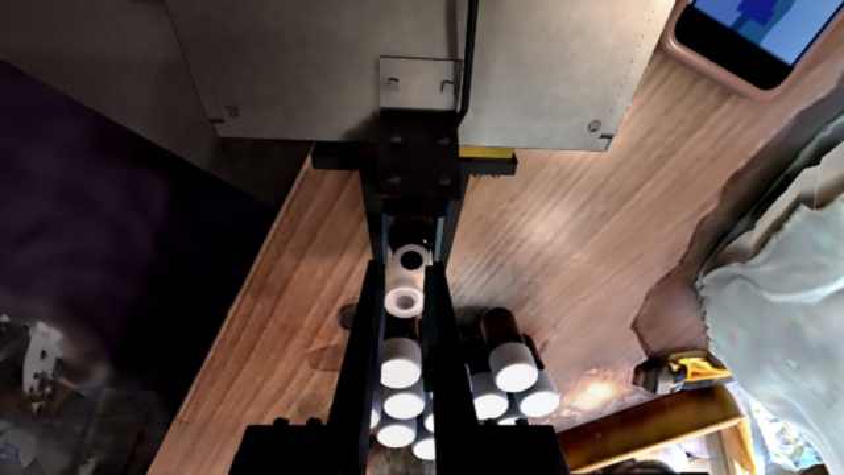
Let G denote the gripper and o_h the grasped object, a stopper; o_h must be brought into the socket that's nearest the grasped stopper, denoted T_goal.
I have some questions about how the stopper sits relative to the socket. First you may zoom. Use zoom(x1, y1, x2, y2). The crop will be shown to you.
zoom(330, 200, 470, 340)
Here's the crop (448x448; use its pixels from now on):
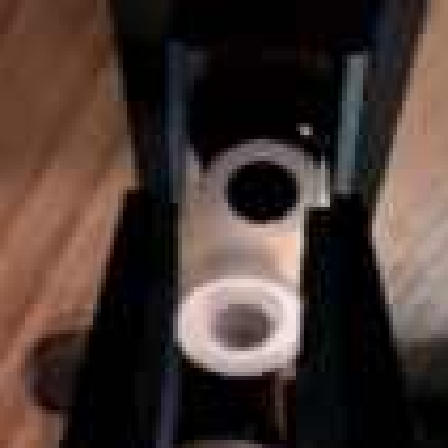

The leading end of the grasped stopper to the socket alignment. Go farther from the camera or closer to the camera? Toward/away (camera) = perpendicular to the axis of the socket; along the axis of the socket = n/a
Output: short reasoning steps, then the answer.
Leading end at [242, 265], socket at [262, 192]
Gap along the axis ≈ 22.3 mm
Pushed straight in, it lands at [242, 178]
Its miss has a component of 13.6 px closer to the camera
Scale that way ≈ 5.49 px/mm
Offset = 13.6 / 5.49 = 2.5 mm
Answer: farther
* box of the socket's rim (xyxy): [227, 162, 297, 221]
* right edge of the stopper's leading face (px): [279, 264]
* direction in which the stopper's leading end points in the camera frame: [-0.03, -0.53, 0.85]
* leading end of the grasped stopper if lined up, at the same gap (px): [264, 279]
